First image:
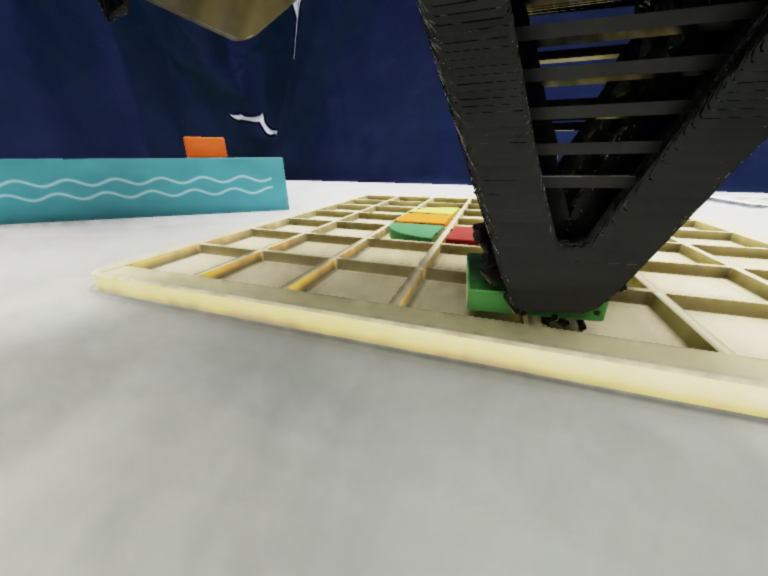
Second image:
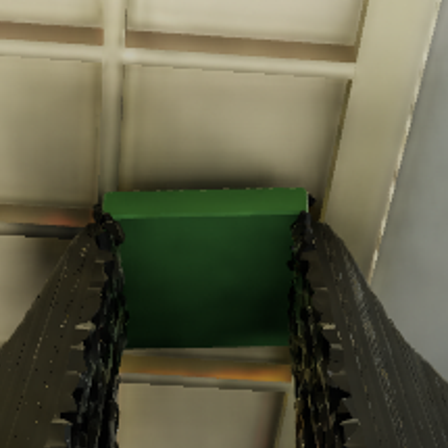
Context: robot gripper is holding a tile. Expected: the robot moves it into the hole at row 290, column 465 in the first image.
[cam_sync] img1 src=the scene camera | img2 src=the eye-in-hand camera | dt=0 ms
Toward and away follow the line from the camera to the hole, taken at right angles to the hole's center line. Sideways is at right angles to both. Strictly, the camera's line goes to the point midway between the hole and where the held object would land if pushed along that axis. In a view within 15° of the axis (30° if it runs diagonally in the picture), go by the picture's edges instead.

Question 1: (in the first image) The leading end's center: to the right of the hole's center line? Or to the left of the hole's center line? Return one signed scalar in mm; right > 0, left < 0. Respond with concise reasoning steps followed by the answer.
Leading end at (522, 290), hole at (465, 290)
Gap along the axis ≈ 1.4 mm
Pushed straight in, it lands at (521, 295)
Its miss has a component of 55.7 px right
Scale that way ≈ 4.32 px/mm
Offset = 55.7 / 4.32 = 12.9 mm
=> 12.9
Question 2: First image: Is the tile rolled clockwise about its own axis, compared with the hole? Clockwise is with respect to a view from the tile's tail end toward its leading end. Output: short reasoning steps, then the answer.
Across its leading end, its midline runs from (466, 286) to (582, 294)
Matched to the hole, that would run from (466, 284) to (584, 297)
So it's rolled about 6° counterclockwise
=> no
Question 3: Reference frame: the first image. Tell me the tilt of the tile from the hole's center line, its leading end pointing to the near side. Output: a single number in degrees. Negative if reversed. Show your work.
If it were straight, the tile would be seen about 69° from end-on
It's seen about 68° from end-on
Its tail end leans 69 - 68 = 1° to the near side, so its leading end points to the far side
=> -1
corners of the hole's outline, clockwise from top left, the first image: (423, 268), (522, 278), (529, 325), (396, 305)
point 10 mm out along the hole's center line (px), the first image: (469, 251)
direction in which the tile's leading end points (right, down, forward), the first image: [0.02, 0.92, 0.40]
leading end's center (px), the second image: (207, 259)
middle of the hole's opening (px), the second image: (207, 316)
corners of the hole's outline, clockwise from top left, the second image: (113, 240), (318, 254), (292, 384), (108, 371)
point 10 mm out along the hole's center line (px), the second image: (206, 370)
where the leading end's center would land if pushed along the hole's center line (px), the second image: (208, 251)
